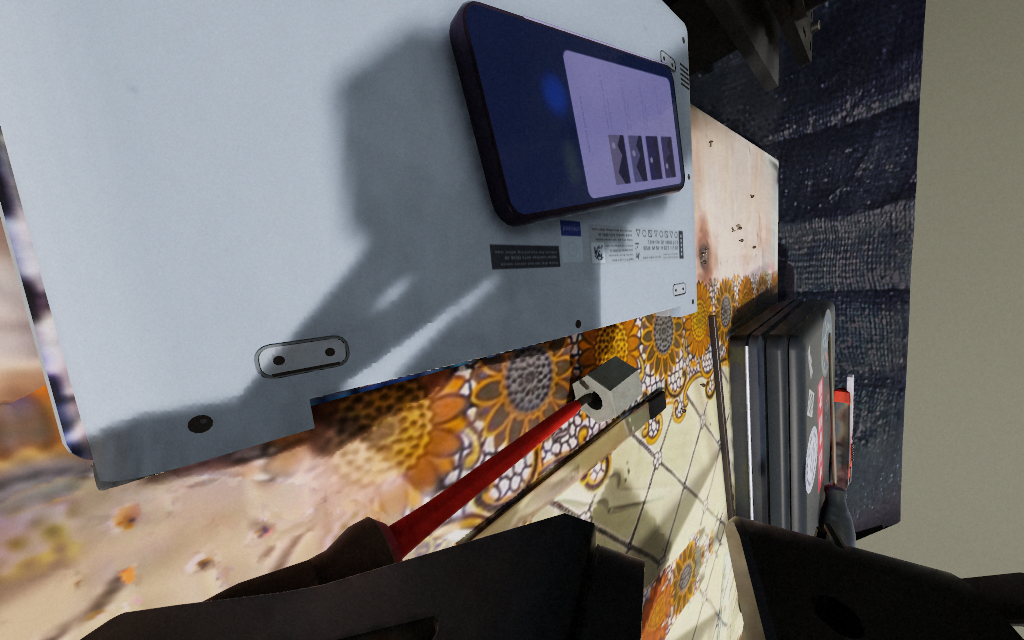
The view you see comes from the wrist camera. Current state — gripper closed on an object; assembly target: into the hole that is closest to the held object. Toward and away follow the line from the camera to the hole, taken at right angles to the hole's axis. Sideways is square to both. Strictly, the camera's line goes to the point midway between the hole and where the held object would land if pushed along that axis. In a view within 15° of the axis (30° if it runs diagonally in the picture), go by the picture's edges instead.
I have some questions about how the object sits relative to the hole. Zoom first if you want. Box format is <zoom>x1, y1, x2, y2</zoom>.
<zoom>530, 340, 630, 440</zoom>
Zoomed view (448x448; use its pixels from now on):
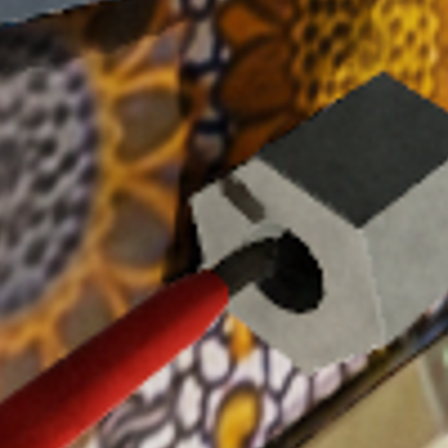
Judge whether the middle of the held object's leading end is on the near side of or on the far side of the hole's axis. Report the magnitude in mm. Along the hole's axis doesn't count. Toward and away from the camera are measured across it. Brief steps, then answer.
Leading end at (276, 241), hole at (281, 267)
Gap along the axis ≈ 0.3 mm
Pushed straight in, it lands at (277, 240)
Its miss has a component of 13.8 px to the near side
Scale that way ≈ 5.72 px/mm
Offset = 13.8 / 5.72 = 2.4 mm
Answer: 2.4 mm to the near side
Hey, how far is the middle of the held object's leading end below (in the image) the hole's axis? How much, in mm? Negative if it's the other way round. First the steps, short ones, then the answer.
Leading end at (276, 241), hole at (281, 267)
Gap along the axis ≈ 0.3 mm
Pushed straight in, it lands at (277, 240)
Its miss has a component of 23.9 px toward the top of the picture
Scale that way ≈ 9.14 px/mm
Offset = 23.9 / 9.14 = 2.6 mm
Answer: -2.6
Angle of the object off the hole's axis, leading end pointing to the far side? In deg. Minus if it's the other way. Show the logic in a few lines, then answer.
If it were straight, the object would be seen about 48° from end-on
It's seen about 39° from end-on
Its back end leans 48 - 39 = 9° to the near side, so its leading end points to the far side
Answer: 9
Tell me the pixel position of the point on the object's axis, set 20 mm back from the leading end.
(178, 310)
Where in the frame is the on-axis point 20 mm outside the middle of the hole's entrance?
(170, 351)
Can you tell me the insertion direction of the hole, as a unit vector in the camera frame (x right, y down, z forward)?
[0.75, -0.30, 0.58]
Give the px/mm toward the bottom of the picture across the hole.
9.1
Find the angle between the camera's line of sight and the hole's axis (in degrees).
49
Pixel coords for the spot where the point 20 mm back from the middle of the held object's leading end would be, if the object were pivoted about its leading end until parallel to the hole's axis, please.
(163, 324)
